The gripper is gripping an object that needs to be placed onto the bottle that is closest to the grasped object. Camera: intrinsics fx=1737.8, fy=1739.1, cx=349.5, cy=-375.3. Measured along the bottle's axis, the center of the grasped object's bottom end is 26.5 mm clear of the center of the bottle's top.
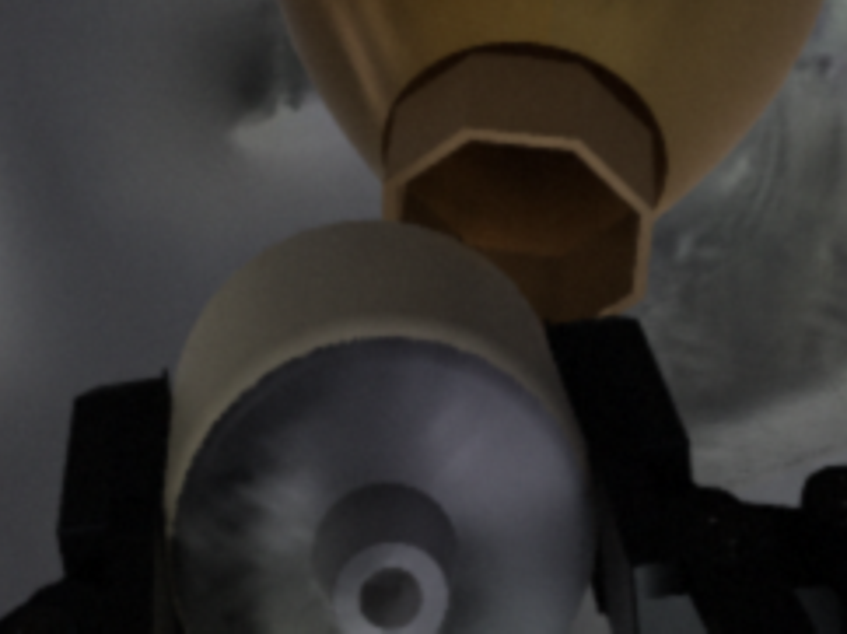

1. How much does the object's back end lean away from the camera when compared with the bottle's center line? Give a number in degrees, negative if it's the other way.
-22
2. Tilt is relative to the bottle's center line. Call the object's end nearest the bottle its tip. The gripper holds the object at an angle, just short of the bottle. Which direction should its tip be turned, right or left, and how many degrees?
Right, 9 degrees
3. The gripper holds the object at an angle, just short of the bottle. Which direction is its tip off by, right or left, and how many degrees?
Left, 9 degrees
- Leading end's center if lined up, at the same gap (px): [501, 440]
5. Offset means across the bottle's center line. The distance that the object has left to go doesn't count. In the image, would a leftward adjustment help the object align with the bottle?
No
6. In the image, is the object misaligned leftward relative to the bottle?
Yes
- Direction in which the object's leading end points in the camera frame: [-0.05, -0.03, 1.00]
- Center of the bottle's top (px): [514, 241]
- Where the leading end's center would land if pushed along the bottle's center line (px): [396, 211]
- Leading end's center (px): [365, 404]
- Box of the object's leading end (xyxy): [173, 215, 556, 592]
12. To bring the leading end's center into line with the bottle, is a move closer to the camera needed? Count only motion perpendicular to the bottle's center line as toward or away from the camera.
No
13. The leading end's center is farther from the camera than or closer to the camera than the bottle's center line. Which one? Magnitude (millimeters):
Closer, 1.8 mm
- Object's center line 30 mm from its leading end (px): [387, 589]
